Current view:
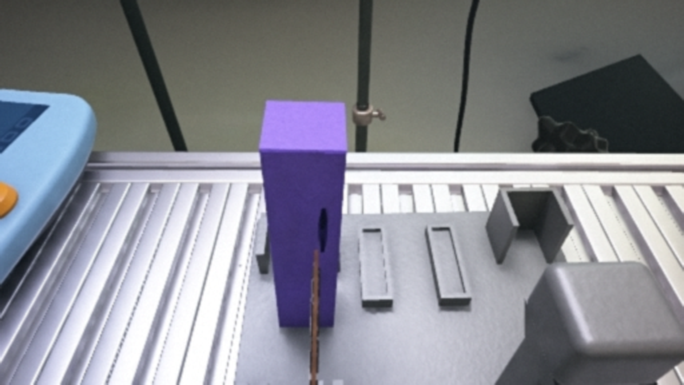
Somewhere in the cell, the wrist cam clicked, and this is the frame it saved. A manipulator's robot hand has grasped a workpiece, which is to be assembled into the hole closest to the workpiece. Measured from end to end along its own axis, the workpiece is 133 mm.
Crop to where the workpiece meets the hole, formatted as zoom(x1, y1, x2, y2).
zoom(190, 125, 450, 385)
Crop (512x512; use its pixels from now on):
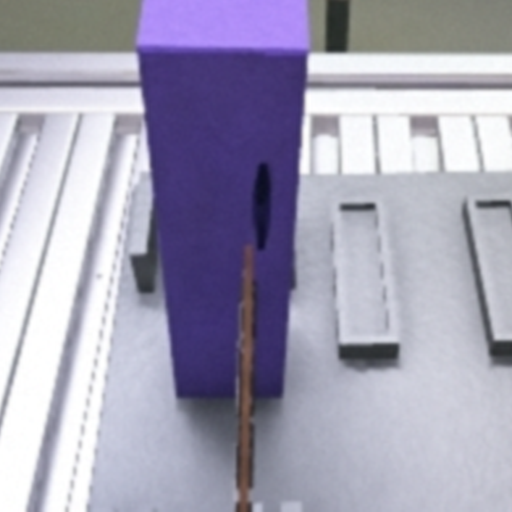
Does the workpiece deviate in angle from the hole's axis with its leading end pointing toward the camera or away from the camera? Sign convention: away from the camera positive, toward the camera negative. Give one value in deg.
-21
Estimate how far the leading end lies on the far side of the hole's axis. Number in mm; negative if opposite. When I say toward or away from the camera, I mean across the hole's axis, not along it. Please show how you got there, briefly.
Leading end at (249, 264), hole at (261, 209)
Gap along the axis ≈ 16.9 mm
Pushed straight in, it lands at (250, 201)
Its miss has a component of 8.0 px toward the camera
Scale that way ≈ 2.83 px/mm
Offset = 8.0 / 2.83 = 2.8 mm
Answer: -2.8
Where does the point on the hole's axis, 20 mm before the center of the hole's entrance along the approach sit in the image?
(261, 284)
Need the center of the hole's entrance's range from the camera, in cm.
19.6 cm
